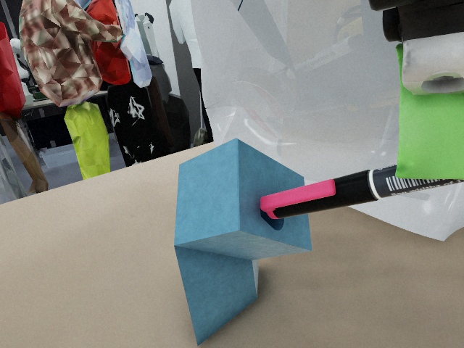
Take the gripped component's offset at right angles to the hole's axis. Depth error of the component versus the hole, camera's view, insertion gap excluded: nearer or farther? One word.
nearer

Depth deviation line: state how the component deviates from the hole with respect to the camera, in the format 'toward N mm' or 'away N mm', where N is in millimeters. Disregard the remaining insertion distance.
toward 5 mm

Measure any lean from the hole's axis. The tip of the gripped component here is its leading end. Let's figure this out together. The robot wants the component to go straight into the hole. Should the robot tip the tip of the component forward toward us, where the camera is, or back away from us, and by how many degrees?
Forward toward us, 2.4 degrees.

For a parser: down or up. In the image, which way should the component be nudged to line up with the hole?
down

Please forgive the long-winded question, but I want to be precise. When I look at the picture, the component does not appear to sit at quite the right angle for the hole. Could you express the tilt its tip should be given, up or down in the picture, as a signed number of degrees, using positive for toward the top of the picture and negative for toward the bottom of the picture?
-1.8°

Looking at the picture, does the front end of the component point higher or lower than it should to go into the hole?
higher

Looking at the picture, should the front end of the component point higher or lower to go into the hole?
lower
